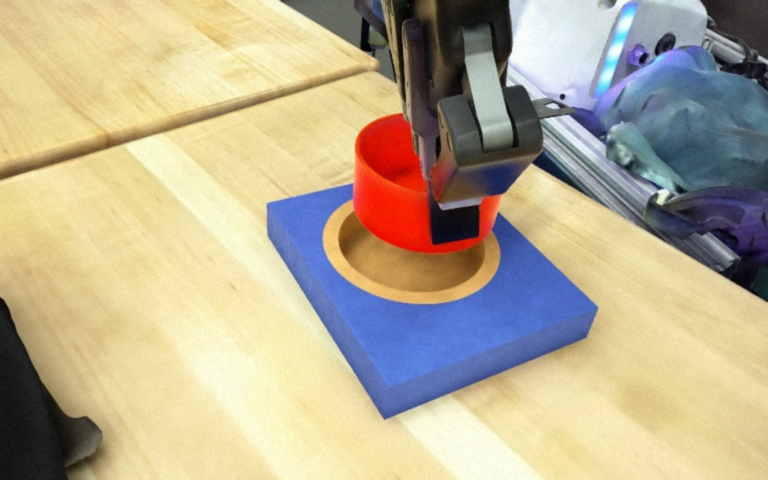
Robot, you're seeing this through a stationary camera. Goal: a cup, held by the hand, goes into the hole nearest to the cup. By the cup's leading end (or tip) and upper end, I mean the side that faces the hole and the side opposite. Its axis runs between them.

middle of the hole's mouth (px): (411, 241)
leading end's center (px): (423, 210)
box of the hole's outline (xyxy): [338, 198, 484, 292]
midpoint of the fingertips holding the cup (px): (451, 228)
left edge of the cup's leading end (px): (354, 199)
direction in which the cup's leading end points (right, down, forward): [-0.10, 0.77, 0.63]
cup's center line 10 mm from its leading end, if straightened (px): (426, 194)
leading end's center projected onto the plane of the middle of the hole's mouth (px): (420, 226)
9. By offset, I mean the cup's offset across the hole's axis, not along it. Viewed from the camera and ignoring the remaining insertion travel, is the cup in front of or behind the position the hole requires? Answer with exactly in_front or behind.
behind
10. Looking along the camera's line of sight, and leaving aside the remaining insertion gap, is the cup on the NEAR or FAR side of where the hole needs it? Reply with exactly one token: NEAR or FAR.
FAR
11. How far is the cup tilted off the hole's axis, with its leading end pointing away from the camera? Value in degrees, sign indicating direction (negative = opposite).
0
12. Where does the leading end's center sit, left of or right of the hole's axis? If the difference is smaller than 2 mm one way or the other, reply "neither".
right
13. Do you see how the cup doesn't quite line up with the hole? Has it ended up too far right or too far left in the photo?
It's ended up too far right.
